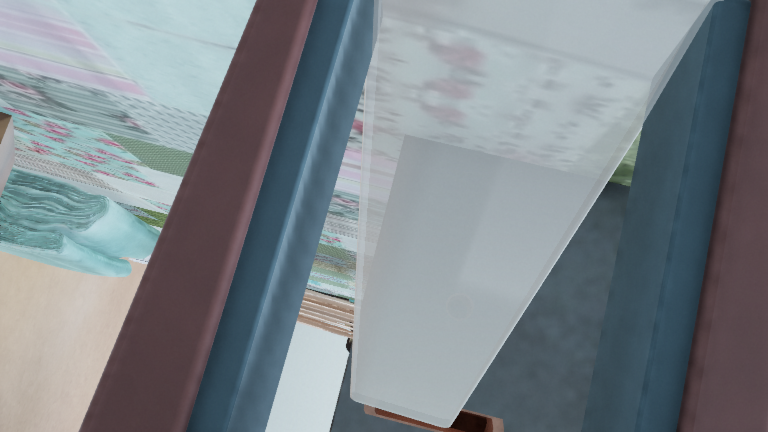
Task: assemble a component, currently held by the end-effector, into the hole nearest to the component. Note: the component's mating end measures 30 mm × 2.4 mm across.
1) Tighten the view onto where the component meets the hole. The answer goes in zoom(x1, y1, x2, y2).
zoom(290, 132, 590, 432)
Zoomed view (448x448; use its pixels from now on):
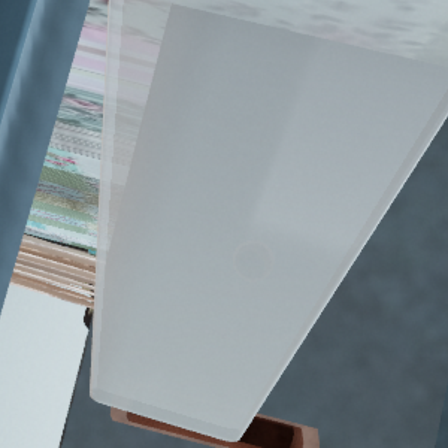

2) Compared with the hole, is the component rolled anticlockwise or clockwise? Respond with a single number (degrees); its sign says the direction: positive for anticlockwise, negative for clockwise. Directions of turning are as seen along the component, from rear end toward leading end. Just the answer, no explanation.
-2

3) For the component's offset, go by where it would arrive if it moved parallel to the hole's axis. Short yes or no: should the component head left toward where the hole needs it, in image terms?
No

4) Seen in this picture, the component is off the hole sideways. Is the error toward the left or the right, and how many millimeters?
Toward the left, 9.7 mm

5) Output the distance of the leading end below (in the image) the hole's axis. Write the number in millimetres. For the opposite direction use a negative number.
-1.6

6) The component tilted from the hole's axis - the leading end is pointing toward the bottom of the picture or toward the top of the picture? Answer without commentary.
Down

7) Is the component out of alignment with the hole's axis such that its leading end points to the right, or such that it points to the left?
Left

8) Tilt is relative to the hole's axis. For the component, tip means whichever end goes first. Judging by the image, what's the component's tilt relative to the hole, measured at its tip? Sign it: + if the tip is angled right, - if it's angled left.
-5°

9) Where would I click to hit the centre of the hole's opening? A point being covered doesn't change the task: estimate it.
(214, 424)

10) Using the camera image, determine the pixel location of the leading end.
(164, 416)

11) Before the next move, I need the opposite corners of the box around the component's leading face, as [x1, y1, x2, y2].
[91, 389, 238, 444]

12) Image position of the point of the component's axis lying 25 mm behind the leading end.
(174, 383)

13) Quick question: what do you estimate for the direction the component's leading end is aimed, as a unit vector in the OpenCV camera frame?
[-0.05, 0.44, 0.89]

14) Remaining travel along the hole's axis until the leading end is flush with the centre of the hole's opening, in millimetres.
Unclear from nearly end-on: about 0 to 22 mm. A look from the side would settle it.

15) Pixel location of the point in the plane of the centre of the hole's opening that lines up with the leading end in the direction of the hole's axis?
(164, 415)
